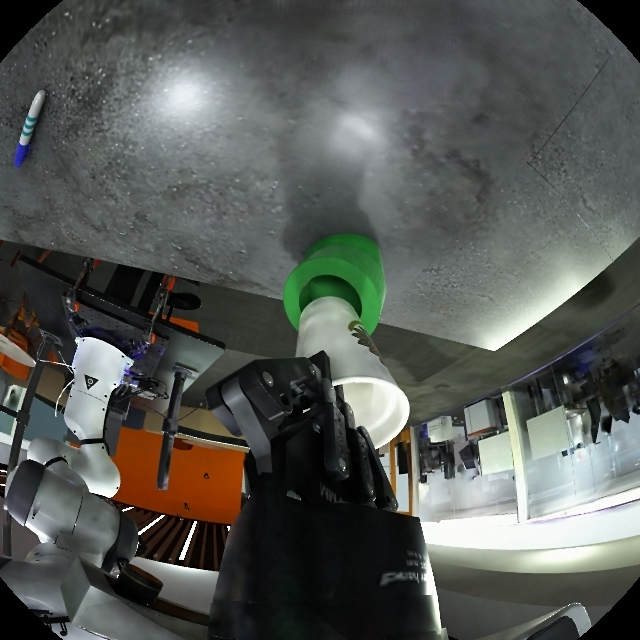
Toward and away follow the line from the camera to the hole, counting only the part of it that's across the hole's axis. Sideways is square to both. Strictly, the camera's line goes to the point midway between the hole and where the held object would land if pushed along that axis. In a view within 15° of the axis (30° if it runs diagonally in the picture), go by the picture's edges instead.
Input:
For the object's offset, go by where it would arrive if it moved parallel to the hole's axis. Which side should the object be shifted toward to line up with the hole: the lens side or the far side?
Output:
the lens side
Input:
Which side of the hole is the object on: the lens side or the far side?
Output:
the far side
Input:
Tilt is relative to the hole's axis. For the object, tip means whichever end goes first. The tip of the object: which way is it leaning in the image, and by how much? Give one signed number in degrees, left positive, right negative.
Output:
21°
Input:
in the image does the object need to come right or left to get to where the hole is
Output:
left
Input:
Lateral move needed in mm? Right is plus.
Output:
-8.4 mm
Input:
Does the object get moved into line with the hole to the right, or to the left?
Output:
left
